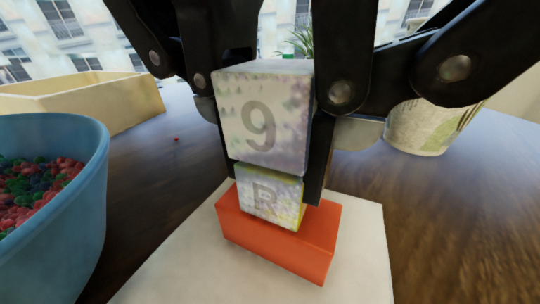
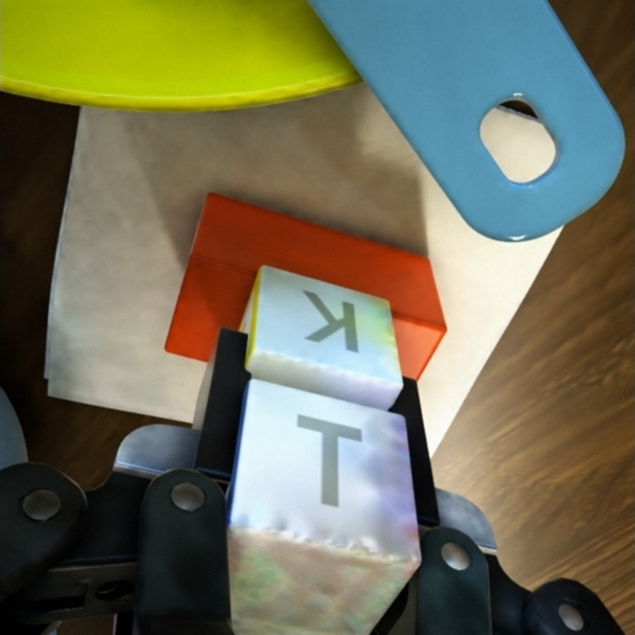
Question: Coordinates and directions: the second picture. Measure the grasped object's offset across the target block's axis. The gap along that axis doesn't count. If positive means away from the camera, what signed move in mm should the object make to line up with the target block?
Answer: -2.3 mm
